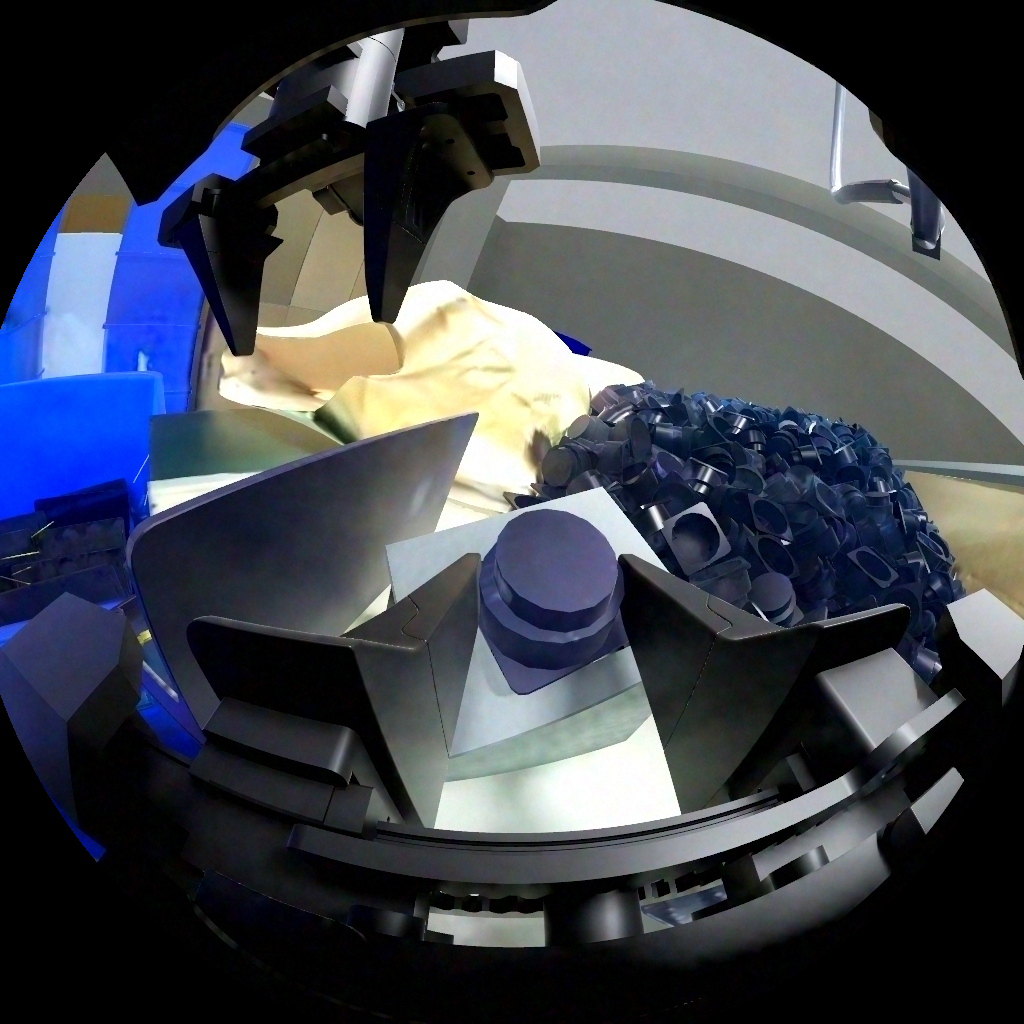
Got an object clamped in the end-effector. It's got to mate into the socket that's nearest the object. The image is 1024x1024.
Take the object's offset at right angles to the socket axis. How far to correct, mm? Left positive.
2.7 mm

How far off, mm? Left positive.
-2.7 mm

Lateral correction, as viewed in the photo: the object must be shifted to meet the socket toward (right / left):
Left

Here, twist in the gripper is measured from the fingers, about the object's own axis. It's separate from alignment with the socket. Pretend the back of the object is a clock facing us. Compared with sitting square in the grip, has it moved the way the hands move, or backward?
It has moved backward, 27°.

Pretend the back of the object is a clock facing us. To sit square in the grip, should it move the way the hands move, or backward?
It should move the way the hands move, 27°.

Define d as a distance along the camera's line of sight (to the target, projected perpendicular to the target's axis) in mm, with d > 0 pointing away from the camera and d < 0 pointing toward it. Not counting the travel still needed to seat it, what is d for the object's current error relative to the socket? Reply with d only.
-2.2

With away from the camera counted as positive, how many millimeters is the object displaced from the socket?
-2.2 mm

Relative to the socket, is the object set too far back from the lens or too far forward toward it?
Too far forward toward the lens, 2.2 mm.

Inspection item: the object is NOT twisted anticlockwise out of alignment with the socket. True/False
False
